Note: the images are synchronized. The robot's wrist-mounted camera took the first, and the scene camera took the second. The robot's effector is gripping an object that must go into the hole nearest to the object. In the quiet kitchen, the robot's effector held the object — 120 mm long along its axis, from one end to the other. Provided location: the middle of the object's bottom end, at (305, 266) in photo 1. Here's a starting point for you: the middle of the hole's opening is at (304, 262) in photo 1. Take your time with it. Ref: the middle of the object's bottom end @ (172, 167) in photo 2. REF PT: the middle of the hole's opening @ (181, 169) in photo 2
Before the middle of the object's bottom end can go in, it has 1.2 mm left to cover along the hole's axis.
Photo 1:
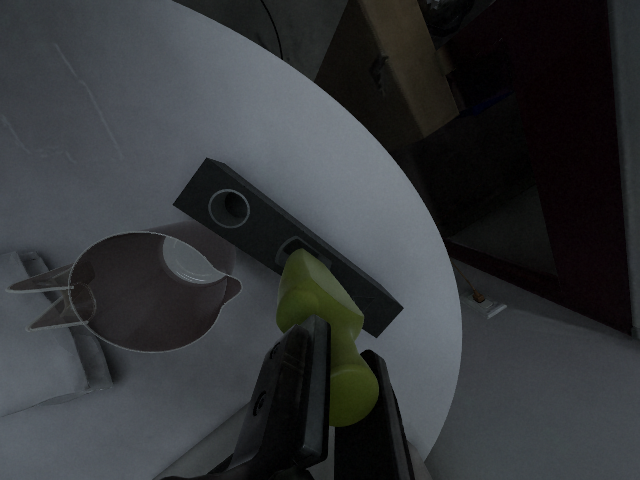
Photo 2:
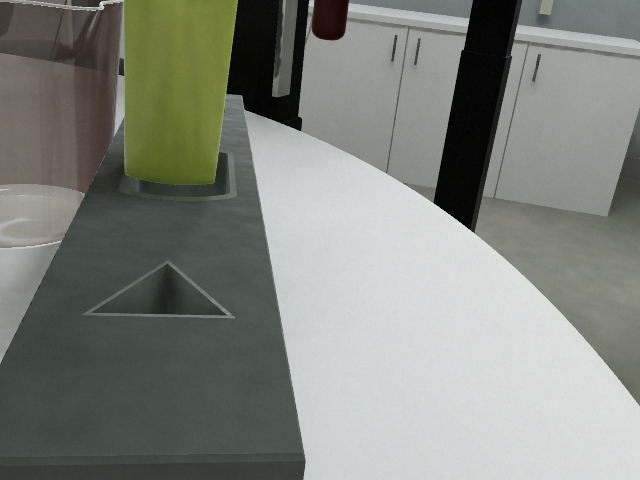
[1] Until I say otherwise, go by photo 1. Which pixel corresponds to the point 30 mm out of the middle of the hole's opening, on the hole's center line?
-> (308, 277)

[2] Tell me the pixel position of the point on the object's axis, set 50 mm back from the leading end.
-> (313, 292)

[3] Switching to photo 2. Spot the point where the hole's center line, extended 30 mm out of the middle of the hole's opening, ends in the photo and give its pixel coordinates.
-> (184, 56)

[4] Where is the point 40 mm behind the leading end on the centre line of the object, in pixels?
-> (182, 11)

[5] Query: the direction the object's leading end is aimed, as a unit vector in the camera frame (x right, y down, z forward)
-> [-0.14, 0.93, 0.35]

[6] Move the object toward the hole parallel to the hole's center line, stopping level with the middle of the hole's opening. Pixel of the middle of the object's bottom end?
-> (172, 172)

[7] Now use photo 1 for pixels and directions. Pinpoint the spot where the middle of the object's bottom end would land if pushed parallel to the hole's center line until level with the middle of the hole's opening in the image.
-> (305, 265)

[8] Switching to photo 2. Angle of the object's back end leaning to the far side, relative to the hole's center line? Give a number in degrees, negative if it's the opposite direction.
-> 3

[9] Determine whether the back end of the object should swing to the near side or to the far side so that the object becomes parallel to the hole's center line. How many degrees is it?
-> Near side, 3 degrees

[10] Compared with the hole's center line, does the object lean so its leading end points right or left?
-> Left

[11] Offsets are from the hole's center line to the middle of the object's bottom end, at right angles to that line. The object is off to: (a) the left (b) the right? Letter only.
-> a

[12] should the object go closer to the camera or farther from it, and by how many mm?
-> farther from the camera, 2.9 mm

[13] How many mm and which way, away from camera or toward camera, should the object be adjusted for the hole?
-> 2.9 mm away from the camera.

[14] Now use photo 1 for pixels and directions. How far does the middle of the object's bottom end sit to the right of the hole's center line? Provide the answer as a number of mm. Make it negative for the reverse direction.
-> 0.0

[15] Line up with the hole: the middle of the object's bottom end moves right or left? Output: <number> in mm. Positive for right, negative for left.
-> 0.0
